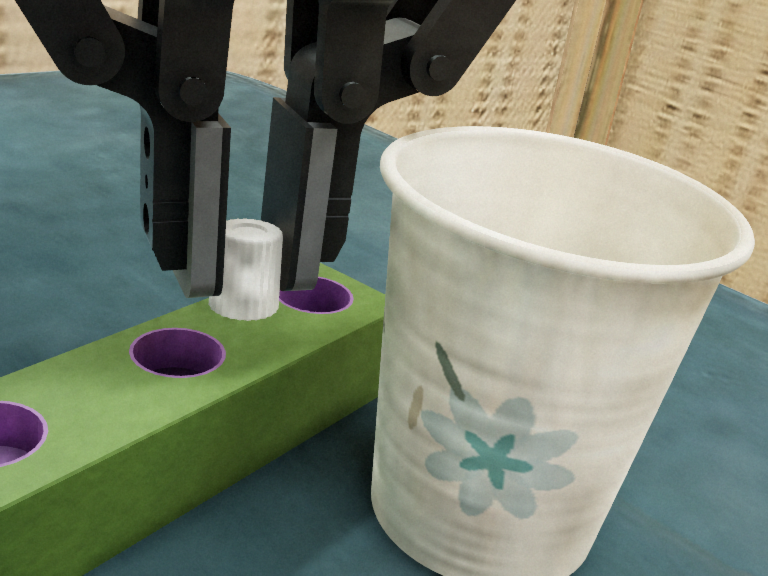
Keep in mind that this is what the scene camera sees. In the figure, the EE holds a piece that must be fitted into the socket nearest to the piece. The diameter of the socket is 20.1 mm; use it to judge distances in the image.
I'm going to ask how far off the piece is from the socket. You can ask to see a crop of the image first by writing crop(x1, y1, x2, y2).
crop(70, 100, 470, 500)
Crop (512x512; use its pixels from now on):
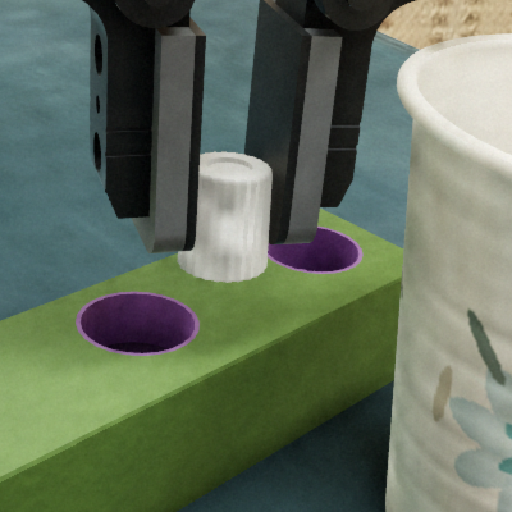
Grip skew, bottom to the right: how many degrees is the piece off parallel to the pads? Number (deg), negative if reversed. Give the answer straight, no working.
-1
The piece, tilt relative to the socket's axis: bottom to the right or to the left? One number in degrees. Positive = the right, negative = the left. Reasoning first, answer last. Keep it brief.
Bottom at (222, 264)
10 mm back along its center line: (226, 209)
If it were straight, that would be at (227, 211)
The difference has a component of 1.1 px to the left
At about 6.06 px/mm, that's 1.1 / 6.06 = 0.2 mm
Its back end leans asin(0.2 / 10) = 1° that way, so its bottom points to the right
Final answer: +1
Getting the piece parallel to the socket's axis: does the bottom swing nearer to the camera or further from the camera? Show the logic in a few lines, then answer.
If it were straight, the piece would be seen about 61° from end-on
It's seen about 65° from end-on
Its back end leans 65 - 61 = 4° further from the camera, so its bottom points nearer to the camera
Final answer: Further
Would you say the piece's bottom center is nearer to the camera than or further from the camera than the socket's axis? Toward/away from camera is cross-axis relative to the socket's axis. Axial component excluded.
Nearer
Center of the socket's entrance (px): (138, 322)
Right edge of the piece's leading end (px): (266, 266)
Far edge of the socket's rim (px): (142, 293)
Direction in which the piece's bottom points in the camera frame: [-0.13, 0.91, 0.39]
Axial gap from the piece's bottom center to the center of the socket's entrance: 17.5 mm
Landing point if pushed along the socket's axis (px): (213, 350)
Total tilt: 4°
